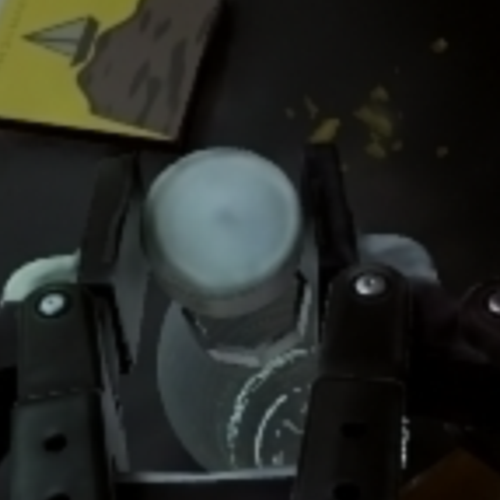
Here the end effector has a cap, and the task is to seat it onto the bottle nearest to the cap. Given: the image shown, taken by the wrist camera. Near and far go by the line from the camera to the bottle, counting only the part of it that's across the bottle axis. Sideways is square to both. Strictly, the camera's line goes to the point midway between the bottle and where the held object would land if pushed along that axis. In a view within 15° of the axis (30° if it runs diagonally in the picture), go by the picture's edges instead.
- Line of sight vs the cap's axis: 22.7°
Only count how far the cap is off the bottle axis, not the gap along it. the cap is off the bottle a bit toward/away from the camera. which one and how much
away, 9.9 mm
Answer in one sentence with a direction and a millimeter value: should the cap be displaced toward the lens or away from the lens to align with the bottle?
It should be displaced 9.9 mm toward the lens.
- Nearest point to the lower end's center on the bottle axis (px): [240, 290]
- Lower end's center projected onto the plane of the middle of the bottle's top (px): [228, 249]
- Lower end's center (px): [225, 243]
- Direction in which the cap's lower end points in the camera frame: [0.16, 0.44, 0.89]
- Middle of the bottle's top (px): [243, 295]
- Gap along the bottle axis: 3.1 mm
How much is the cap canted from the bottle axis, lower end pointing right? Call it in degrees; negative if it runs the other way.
-4.8
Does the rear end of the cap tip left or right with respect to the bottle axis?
Right
